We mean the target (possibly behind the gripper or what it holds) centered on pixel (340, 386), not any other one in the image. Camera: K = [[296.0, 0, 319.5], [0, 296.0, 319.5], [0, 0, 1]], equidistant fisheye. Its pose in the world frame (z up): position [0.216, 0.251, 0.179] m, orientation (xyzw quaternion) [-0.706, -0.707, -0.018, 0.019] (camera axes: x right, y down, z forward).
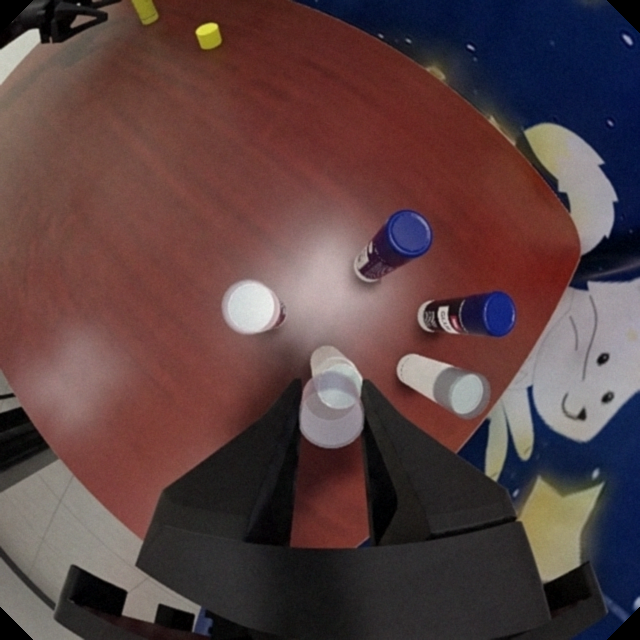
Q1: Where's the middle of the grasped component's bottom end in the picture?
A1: (330, 397)
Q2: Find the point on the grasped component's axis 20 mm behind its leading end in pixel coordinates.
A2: (331, 415)
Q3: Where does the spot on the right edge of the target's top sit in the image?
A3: (363, 386)
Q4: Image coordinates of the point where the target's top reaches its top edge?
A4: (340, 363)
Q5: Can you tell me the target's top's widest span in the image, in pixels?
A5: 47 px
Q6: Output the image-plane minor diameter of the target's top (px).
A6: 45 px
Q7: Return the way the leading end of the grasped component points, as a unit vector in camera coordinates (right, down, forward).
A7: [0.02, -0.10, 1.00]
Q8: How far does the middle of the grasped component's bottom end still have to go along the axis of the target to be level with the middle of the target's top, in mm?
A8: Unclear from nearly end-on: probably 0 to 12 mm. A side view would help.
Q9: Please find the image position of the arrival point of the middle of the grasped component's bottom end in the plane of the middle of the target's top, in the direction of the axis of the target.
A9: (329, 392)
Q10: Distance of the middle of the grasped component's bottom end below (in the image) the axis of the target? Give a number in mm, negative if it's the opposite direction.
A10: 3
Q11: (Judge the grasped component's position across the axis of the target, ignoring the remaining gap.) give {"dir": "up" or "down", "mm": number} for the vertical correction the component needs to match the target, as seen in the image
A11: {"dir": "up", "mm": 3}
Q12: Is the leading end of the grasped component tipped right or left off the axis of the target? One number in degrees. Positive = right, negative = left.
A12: 4.1
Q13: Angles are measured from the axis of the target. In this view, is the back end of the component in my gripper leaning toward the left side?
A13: Yes
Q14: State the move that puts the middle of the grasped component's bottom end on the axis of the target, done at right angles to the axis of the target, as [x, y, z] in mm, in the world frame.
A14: [-2.9, 5.4, 0.0]
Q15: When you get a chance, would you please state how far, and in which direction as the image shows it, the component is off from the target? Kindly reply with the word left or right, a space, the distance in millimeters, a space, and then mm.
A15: left 5 mm
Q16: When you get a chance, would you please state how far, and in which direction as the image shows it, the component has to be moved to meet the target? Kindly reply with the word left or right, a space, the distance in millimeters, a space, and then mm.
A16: right 5 mm
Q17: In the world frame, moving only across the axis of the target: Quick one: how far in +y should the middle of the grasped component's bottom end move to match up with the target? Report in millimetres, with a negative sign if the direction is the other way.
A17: 5
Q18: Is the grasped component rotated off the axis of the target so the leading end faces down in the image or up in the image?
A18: Up
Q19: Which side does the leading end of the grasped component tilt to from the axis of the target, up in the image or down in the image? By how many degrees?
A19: Up, 5.6°
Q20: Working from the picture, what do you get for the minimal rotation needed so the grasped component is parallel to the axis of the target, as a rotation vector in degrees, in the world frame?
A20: [-4, -6, 0]
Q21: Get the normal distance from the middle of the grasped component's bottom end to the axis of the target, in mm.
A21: 6 mm
